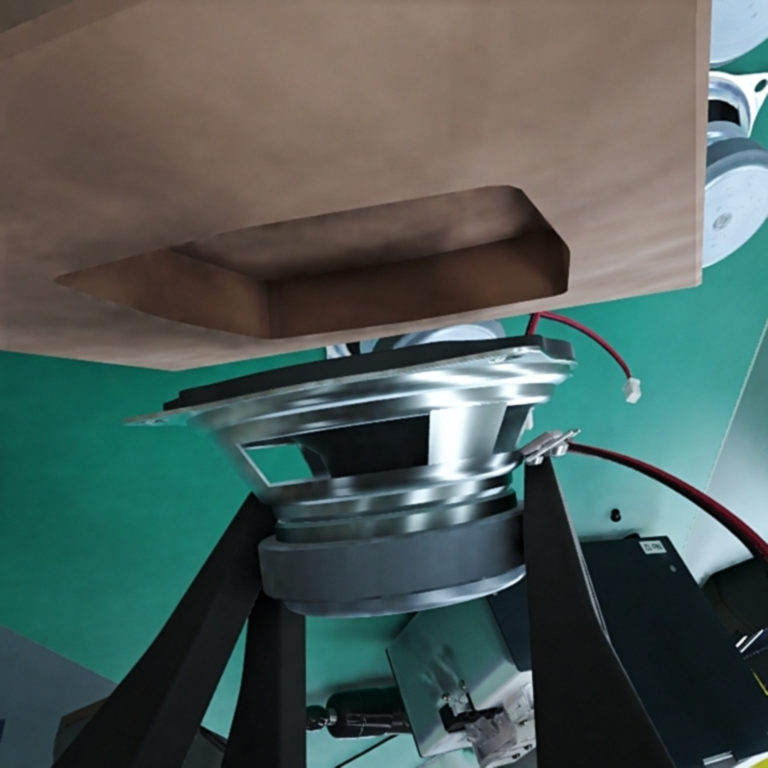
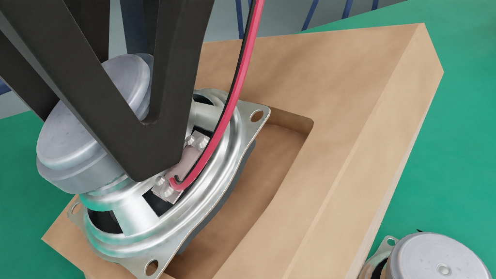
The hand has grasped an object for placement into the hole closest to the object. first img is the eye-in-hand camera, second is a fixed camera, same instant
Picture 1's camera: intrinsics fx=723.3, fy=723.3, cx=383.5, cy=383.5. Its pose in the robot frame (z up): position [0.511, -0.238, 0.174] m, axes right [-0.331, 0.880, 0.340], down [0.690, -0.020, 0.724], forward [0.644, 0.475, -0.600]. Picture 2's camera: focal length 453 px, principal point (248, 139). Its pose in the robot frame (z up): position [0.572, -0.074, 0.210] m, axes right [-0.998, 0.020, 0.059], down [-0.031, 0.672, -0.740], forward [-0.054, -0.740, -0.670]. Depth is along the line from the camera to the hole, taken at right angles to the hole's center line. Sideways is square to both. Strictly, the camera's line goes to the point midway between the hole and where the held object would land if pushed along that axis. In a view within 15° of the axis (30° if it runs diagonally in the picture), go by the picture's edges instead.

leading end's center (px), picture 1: (376, 378)
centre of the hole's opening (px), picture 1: (349, 288)
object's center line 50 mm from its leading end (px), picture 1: (419, 675)
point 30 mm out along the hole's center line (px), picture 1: (365, 470)
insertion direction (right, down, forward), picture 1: [-0.09, -0.99, 0.11]
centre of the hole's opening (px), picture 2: (204, 176)
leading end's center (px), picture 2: (165, 171)
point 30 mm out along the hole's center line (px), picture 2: (149, 124)
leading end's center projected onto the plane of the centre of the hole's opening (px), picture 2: (192, 194)
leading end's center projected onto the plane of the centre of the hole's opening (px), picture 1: (369, 296)
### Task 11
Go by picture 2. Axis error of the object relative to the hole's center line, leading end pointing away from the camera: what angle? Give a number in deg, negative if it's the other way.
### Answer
3
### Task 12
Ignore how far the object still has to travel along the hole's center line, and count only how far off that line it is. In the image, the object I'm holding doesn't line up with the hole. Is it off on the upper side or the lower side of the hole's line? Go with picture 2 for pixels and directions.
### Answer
lower
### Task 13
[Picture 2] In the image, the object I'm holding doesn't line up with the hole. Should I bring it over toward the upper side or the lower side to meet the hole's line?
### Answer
upper
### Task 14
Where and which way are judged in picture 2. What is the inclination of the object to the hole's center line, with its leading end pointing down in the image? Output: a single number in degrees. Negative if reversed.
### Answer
-1
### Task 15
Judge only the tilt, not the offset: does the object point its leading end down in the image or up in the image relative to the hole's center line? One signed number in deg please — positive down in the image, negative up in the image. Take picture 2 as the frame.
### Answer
-1
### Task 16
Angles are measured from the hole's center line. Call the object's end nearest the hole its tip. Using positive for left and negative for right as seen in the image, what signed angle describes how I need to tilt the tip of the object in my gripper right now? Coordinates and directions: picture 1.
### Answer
-3°
